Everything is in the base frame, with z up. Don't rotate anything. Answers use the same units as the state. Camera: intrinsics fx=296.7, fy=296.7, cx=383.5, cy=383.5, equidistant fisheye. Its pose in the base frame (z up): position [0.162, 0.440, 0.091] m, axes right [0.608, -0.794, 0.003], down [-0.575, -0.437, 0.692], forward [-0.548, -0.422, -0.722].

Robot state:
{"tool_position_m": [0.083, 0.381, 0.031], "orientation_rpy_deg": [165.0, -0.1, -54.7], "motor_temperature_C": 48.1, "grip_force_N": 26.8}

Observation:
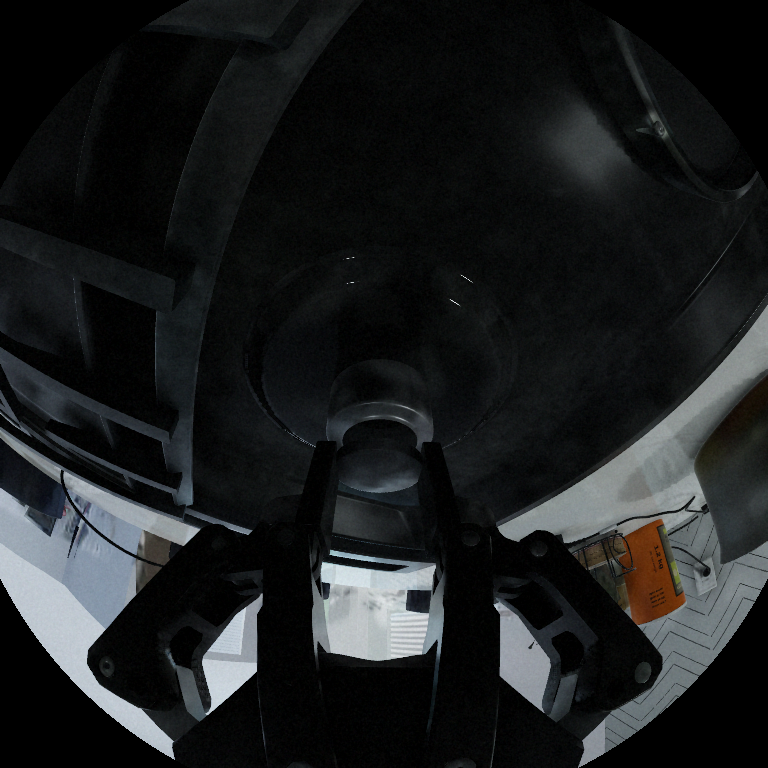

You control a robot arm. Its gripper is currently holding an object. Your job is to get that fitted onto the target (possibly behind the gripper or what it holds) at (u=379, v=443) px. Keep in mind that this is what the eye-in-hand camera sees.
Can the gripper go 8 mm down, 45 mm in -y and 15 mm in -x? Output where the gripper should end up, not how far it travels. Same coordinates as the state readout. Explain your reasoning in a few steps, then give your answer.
Now at [0.083, 0.381, 0.031]
Move by [-0.015, -0.045, -0.008]
x: 0.083 - 0.015 = 0.068
y: 0.381 - 0.045 = 0.336
z: 0.031 - 0.008 = 0.023
Answer: [0.068, 0.336, 0.023]
